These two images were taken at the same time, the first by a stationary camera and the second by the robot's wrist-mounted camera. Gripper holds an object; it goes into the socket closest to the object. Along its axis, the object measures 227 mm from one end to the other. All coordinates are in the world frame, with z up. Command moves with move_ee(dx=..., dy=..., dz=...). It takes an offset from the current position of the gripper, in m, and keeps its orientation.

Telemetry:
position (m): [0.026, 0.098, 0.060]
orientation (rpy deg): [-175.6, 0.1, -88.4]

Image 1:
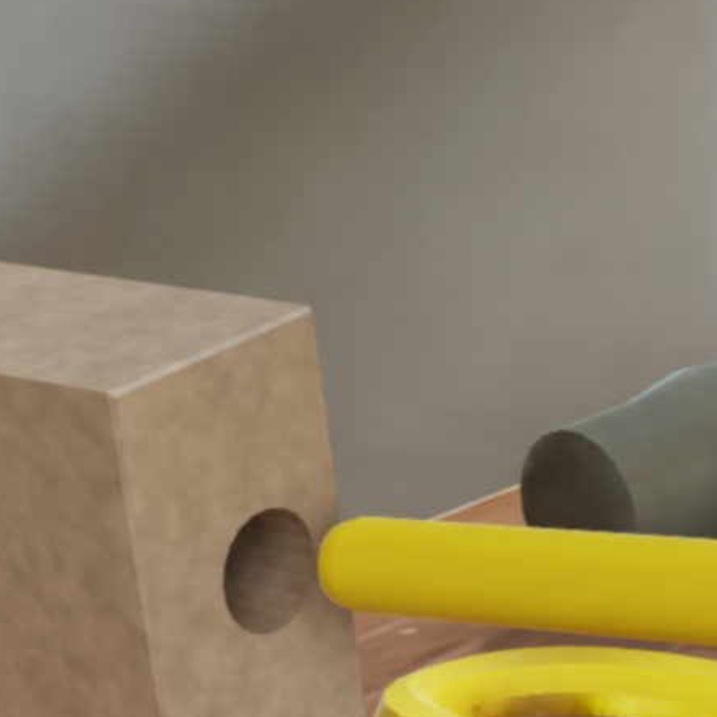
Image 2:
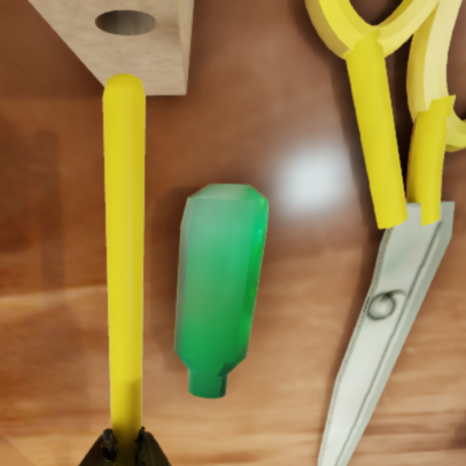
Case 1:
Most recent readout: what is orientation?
[-175.6, 0.1, -88.4]

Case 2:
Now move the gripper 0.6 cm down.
move_ee(dx=0.000, dy=0.000, dz=-0.006)
